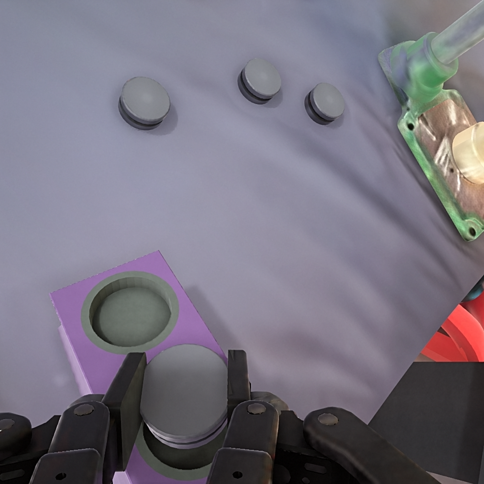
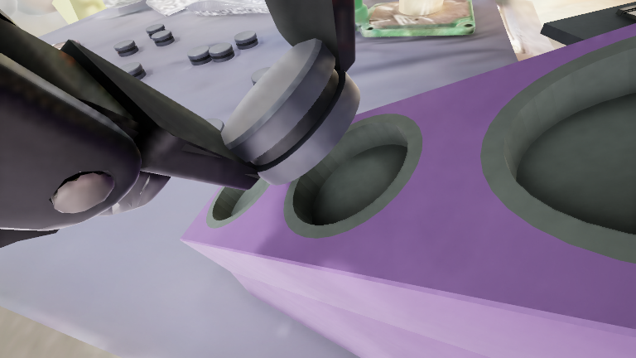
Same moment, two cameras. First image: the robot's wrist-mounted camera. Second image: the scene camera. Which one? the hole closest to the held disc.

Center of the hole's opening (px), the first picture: [189, 418]
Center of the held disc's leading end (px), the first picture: [188, 402]
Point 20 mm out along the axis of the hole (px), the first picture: [190, 401]
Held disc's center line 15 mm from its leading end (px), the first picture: [185, 388]
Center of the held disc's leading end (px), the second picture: [309, 134]
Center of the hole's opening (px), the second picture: [344, 168]
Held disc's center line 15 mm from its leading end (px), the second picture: [267, 93]
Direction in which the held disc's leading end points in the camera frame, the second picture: [0.66, 0.56, 0.50]
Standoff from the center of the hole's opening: 14.2 mm
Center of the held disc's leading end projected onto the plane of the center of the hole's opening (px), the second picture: [339, 169]
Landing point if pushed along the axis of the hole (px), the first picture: [187, 414]
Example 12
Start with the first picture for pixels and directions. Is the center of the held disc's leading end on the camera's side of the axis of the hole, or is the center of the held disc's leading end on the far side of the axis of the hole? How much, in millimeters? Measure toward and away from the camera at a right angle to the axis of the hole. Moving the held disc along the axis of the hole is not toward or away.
Far side, 1.6 mm
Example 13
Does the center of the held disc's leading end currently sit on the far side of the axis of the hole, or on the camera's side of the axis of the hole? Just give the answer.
Far side
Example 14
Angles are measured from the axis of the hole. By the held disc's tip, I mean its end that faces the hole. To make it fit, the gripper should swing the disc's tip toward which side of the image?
Left
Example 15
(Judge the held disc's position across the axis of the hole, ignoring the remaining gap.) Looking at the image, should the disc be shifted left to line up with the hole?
No
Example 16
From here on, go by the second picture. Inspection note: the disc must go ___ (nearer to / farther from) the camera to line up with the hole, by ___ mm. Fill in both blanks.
Nearer to, 1.4 mm
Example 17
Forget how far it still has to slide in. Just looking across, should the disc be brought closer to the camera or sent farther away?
closer
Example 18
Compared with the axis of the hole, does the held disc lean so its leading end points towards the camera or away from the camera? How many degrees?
Away, 1.3°
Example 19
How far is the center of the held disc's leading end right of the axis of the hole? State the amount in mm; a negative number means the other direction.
-1.0
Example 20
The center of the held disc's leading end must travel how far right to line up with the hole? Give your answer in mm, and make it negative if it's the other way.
1.0
